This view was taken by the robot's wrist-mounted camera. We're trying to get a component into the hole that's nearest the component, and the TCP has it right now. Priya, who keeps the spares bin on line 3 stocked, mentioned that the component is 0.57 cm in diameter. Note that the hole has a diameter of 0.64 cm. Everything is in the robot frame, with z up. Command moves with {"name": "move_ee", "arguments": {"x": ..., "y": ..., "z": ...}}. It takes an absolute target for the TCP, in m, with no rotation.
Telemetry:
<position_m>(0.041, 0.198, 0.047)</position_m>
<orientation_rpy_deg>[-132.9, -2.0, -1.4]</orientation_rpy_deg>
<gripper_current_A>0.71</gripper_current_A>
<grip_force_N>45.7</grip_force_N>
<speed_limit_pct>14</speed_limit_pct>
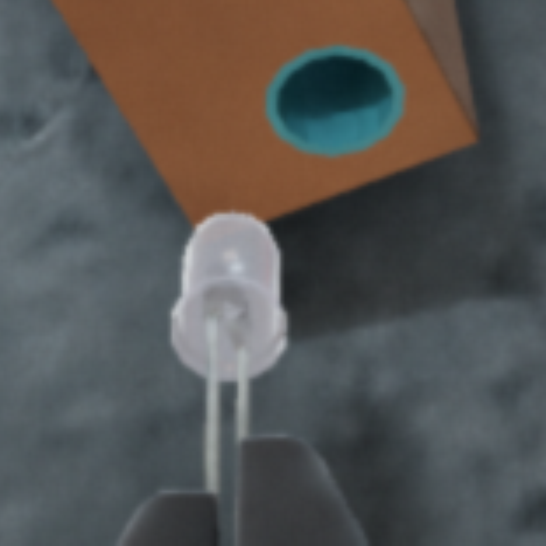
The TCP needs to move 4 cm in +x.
{"name": "move_ee", "arguments": {"x": 0.081, "y": 0.198, "z": 0.047}}
